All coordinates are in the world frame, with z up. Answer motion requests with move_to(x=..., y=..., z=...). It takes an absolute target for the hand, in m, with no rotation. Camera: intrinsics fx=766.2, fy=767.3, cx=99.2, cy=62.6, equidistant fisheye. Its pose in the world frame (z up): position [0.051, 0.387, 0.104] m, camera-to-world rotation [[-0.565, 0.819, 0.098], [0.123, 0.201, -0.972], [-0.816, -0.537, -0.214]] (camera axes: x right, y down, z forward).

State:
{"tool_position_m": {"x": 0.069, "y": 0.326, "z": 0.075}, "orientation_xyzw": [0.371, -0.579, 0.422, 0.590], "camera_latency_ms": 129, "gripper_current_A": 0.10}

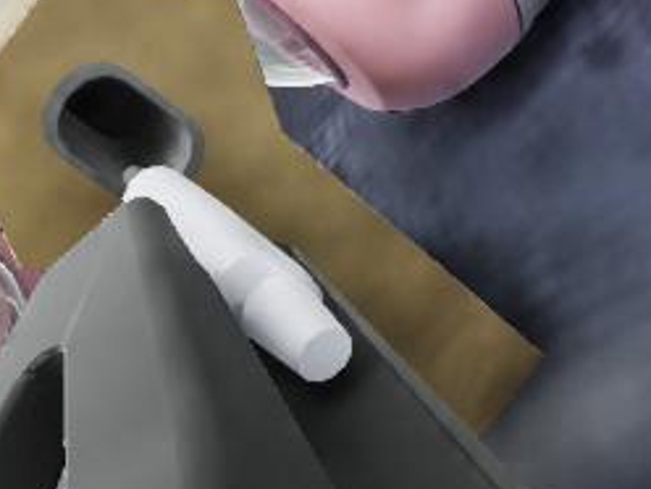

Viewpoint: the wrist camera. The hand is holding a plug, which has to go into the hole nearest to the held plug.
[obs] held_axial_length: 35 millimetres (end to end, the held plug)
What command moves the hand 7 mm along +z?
move_to(x=0.069, y=0.326, z=0.082)
